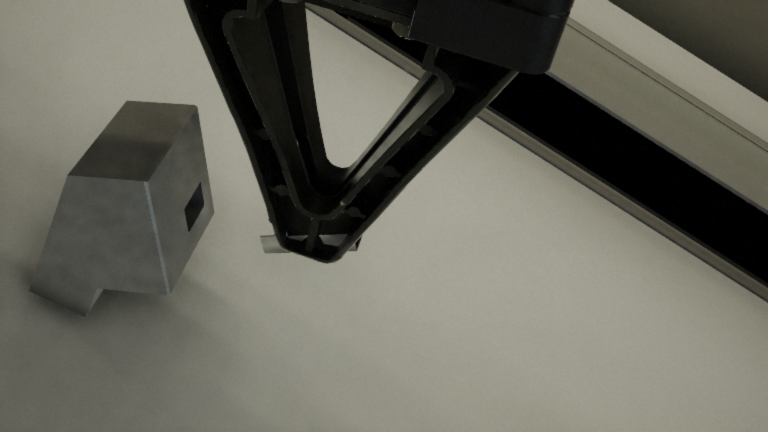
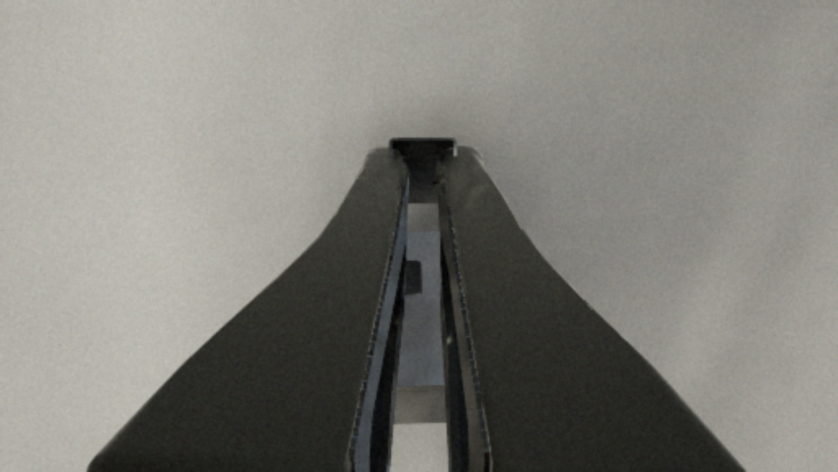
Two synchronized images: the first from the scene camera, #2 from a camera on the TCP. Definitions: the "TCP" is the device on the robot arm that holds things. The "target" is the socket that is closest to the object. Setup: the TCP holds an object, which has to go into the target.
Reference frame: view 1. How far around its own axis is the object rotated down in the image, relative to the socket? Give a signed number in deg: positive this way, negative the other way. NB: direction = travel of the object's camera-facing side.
-1.5

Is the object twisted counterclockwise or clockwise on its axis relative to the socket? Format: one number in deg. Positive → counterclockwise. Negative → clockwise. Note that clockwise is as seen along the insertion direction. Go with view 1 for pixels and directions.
-1.5

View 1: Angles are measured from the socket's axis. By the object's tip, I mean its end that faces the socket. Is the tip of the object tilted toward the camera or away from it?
away

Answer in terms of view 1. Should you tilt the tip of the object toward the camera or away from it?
toward

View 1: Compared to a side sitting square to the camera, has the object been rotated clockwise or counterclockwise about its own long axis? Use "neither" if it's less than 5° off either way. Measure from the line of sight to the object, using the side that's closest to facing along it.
Counterclockwise

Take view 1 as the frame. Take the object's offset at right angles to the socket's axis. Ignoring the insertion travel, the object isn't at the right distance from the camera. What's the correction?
Move it farther from the camera.

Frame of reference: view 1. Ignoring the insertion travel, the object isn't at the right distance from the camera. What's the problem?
It's too close to the camera.

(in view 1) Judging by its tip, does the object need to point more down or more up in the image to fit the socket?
up

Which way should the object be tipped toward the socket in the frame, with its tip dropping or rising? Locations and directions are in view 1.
rising
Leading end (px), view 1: (268, 233)
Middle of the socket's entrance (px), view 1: (194, 207)
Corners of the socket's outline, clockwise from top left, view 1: (200, 181), (204, 205), (188, 233), (184, 209)
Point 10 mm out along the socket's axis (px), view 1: (236, 210)
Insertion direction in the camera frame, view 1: [-0.98, -0.08, 0.16]
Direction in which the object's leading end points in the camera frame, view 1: [-0.97, 0.03, 0.25]
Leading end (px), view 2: (425, 215)
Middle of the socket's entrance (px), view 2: (389, 277)
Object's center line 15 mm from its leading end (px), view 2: (423, 172)
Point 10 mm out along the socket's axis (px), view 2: (385, 249)
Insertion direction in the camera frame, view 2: [0.04, 0.51, 0.86]
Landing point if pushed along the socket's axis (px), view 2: (428, 274)
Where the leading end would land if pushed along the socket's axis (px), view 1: (184, 226)
